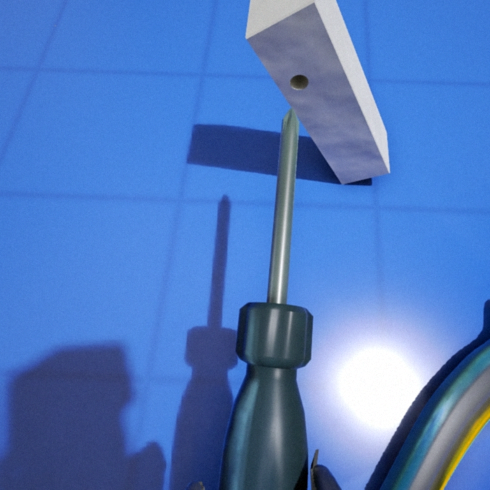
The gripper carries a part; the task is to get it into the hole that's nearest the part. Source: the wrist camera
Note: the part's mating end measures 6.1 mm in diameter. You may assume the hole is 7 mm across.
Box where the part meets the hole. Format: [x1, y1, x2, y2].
[210, 30, 390, 210]
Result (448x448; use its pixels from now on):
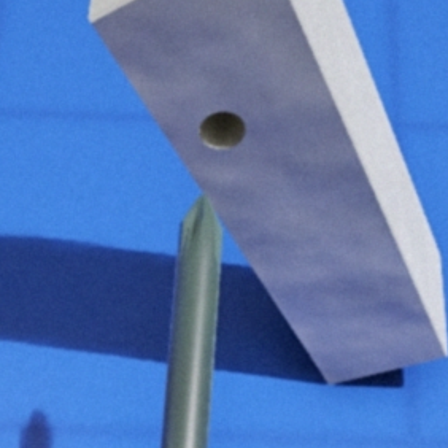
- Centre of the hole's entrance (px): [222, 131]
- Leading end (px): [203, 197]
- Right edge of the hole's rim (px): [245, 130]
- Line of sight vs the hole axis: 42 degrees
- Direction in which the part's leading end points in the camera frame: [0.10, -0.96, 0.26]
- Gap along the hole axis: 15.9 mm
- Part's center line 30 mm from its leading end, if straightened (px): [193, 376]
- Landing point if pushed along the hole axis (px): [207, 115]
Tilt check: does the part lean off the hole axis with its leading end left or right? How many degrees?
Right, 1 degree
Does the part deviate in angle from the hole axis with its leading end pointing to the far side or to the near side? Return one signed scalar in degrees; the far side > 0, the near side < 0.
-8
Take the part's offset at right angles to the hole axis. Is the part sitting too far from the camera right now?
No
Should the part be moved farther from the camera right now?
Yes
